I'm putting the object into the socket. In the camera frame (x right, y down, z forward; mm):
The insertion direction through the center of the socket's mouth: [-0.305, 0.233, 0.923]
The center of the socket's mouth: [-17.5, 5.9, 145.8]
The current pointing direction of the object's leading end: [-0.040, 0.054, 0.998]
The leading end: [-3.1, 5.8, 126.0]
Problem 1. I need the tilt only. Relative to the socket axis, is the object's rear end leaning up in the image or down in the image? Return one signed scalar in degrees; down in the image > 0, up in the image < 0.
11
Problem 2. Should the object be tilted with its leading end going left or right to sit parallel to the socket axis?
left
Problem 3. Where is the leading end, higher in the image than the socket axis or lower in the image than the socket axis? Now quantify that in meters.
0.0047 m lower
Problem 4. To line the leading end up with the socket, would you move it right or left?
left
